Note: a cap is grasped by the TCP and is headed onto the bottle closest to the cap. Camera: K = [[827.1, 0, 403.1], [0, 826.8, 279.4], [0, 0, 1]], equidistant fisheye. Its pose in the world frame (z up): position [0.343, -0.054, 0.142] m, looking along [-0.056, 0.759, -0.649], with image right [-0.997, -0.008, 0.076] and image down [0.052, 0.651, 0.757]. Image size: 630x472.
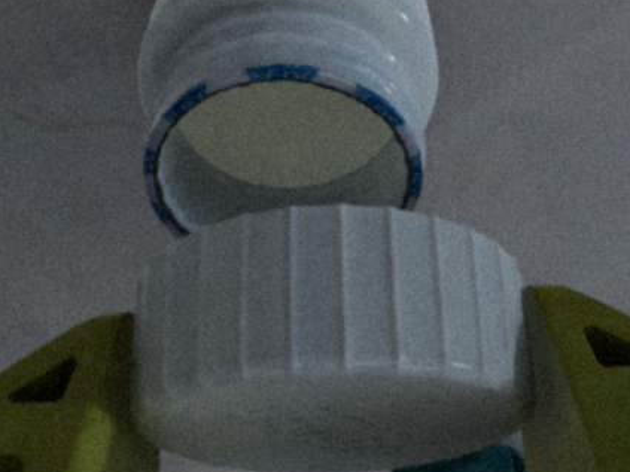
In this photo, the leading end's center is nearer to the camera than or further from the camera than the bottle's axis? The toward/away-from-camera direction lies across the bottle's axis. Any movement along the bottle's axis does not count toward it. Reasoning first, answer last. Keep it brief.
Leading end at (329, 299), bottle at (281, 185)
Gap along the axis ≈ 19.1 mm
Pushed straight on, it lands at (327, 181)
Its miss has a component of 4.7 px nearer to the camera
Scale that way ≈ 5.88 px/mm
Offset = 4.7 / 5.88 = 0.8 mm
So: Nearer

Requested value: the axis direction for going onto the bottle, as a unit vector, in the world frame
[0.00, 0.00, -1.00]

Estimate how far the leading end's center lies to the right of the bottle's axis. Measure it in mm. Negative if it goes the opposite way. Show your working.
Leading end at (329, 299), bottle at (281, 185)
Gap along the axis ≈ 19.1 mm
Pushed straight on, it lands at (327, 181)
Its miss has a component of 45.3 px to the right
Scale that way ≈ 7.98 px/mm
Offset = 45.3 / 7.98 = 5.7 mm
So: +5.7

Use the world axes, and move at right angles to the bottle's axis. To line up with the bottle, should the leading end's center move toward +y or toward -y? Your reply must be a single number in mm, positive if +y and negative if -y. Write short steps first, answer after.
Move to the right ≈ -5.7 mm, along [-1.00, 0.09, 0.00]
Move further from the camera ≈ 0.8 mm, along [0.09, 1.00, 0.00]
y: -5.7 × 0.09 + 0.8 × 1.0 = 0.3 mm
So: +0.3

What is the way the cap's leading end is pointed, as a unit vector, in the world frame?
[-0.01, -0.27, -0.96]

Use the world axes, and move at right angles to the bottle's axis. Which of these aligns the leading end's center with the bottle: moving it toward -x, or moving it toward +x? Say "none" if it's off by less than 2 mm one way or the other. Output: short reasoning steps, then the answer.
Move to the right ≈ -5.7 mm, along [-1.00, 0.09, 0.00]
Move further from the camera ≈ 0.8 mm, along [0.09, 1.00, 0.00]
x: -5.7 × -1.0 + 0.8 × 0.09 = 5.8 mm
So: +x

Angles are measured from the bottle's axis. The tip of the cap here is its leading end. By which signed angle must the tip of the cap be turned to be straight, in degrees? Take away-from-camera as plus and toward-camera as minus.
+16°

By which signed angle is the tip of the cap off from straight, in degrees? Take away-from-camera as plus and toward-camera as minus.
-16°

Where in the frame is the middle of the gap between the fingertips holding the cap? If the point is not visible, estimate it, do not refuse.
(328, 297)

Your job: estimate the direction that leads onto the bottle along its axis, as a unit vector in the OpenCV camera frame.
[-0.08, -0.76, 0.65]

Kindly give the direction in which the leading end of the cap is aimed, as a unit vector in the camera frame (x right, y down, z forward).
[-0.06, -0.90, 0.42]

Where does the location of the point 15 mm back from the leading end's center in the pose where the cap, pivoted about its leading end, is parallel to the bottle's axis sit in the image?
(333, 417)

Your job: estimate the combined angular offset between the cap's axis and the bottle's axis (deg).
16°
